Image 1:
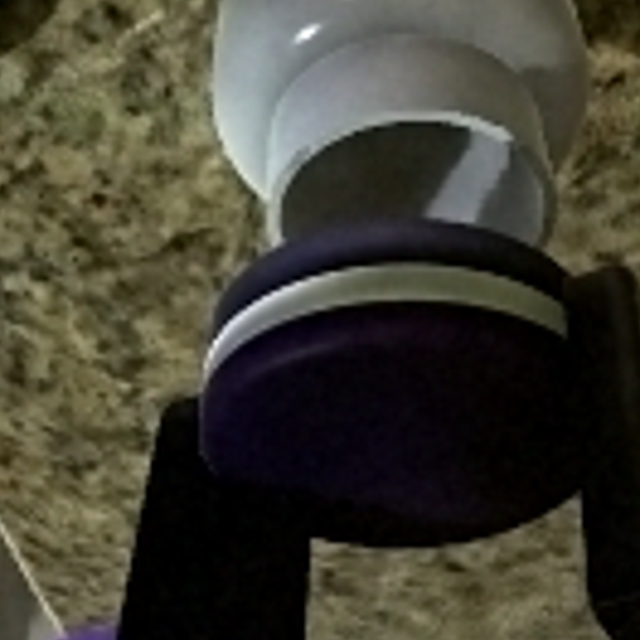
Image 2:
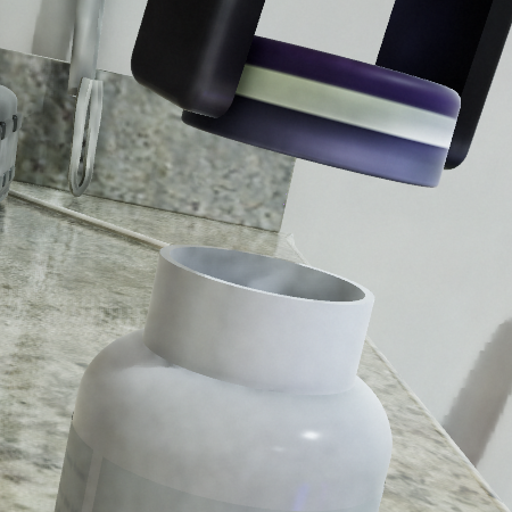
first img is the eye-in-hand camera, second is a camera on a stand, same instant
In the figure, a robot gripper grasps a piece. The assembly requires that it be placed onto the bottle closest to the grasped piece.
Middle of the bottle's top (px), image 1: (412, 221)
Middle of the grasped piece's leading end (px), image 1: (403, 347)
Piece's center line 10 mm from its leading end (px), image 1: (405, 425)
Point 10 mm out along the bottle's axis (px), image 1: (418, 285)
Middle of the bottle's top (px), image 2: (267, 272)
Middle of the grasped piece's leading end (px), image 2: (309, 154)
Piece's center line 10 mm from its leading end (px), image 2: (326, 89)
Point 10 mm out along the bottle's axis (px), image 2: (281, 210)
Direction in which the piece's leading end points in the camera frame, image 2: [-0.25, 0.95, 0.19]
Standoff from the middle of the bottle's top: 19.2 mm
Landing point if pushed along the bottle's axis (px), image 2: (281, 276)
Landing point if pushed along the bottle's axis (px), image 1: (393, 219)

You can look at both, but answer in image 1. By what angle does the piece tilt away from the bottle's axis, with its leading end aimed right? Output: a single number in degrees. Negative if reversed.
2

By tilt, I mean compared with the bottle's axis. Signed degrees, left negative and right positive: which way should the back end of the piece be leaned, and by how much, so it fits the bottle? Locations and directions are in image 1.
+2°

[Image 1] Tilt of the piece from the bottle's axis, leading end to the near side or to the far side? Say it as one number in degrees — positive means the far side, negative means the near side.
-1

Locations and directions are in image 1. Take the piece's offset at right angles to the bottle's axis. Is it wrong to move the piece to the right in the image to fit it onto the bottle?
No

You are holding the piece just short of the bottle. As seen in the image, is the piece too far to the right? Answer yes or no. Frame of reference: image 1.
No

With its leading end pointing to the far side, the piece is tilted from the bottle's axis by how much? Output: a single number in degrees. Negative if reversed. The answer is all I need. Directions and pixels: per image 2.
-1

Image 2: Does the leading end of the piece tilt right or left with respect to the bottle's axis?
Left

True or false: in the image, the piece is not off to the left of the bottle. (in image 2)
True

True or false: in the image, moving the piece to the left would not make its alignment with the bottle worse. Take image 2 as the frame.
True
